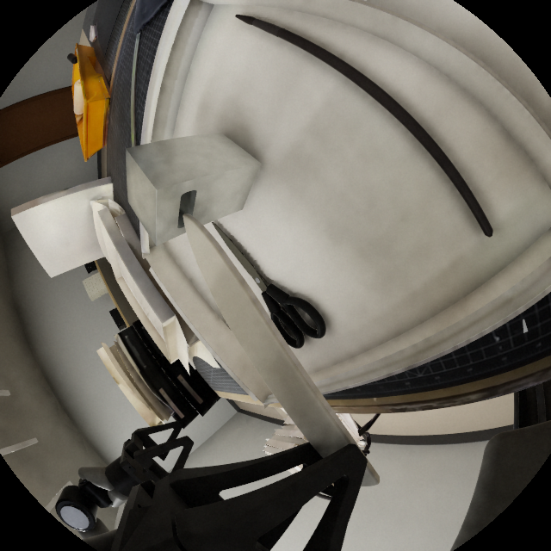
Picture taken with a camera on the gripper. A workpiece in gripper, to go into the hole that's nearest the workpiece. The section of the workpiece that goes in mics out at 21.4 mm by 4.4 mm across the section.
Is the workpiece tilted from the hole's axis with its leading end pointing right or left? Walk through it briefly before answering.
Leading end at (185, 213)
50 mm back along its center line: (226, 288)
If it were straight, that would be at (240, 278)
The difference has a component of 17.0 px left
At about 2.06 px/mm, that's 17.0 / 2.06 = 8.3 mm
Its back end leans asin(8.3 / 50) = 10° that way, so its leading end points right
=> Right

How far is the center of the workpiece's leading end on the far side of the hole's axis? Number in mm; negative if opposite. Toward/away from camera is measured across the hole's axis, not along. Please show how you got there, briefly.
Leading end at (185, 213), hole at (186, 210)
Gap along the axis ≈ 0.4 mm
Pushed straight in, it lands at (185, 213)
Its miss has a component of 1.5 px to the far side
Scale that way ≈ 1.02 px/mm
Offset = 1.5 / 1.02 = 1.5 mm
=> 1.5

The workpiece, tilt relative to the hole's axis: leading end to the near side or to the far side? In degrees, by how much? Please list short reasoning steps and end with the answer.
If it were straight, the workpiece would be seen about 54° from end-on
It's seen about 53° from end-on
Its back end leans 54 - 53 = 1° to the near side, so its leading end points to the far side
=> Far side, 1°

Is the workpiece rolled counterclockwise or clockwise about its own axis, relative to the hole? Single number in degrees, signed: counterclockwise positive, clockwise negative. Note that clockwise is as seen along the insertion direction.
-15

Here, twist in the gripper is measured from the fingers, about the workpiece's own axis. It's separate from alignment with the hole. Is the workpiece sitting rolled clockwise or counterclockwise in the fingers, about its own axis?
Clockwise

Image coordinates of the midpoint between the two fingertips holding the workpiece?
(340, 449)

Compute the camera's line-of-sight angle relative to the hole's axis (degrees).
53°

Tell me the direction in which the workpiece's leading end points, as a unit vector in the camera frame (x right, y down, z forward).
[-0.54, -0.81, 0.21]
